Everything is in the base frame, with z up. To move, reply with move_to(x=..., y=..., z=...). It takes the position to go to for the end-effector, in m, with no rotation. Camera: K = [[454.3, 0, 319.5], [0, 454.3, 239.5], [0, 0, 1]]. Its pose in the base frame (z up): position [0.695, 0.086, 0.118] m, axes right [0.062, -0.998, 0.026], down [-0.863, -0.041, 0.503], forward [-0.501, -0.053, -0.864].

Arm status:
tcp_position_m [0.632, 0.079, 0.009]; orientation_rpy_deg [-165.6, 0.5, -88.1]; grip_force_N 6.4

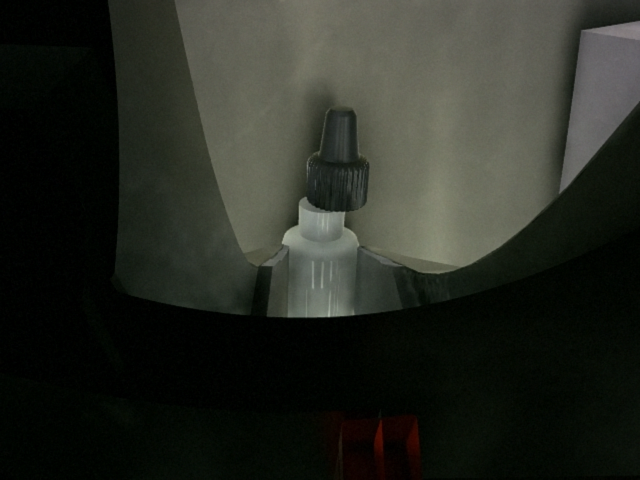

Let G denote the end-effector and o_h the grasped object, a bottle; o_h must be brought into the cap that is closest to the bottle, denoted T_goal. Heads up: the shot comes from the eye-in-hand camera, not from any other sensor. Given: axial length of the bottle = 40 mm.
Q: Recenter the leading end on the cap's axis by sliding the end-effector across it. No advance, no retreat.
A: move_to(x=0.632, y=0.075, z=0.007)
